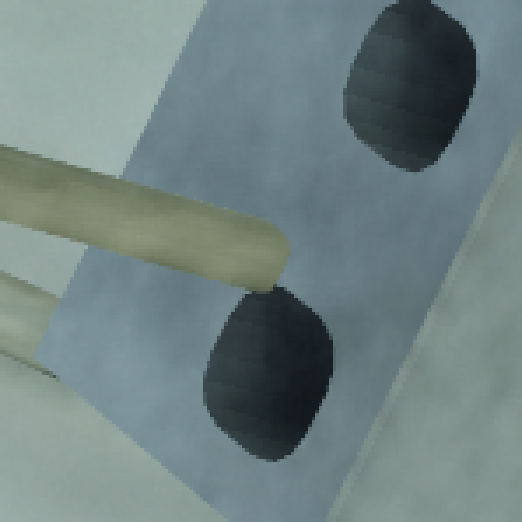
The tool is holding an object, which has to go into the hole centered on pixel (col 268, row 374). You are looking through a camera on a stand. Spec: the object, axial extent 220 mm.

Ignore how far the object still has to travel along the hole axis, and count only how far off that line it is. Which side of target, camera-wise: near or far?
Near.
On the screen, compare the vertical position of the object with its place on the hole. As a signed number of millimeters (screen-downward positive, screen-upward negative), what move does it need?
+7.1 mm
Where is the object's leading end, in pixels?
(261, 256)
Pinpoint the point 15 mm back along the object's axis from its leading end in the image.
(84, 205)
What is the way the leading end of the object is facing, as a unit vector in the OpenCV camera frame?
[0.73, 0.23, 0.64]
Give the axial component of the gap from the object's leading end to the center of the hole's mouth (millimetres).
6.4 mm
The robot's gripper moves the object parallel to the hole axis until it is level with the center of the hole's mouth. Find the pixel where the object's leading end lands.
(333, 275)
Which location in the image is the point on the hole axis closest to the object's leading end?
(195, 355)
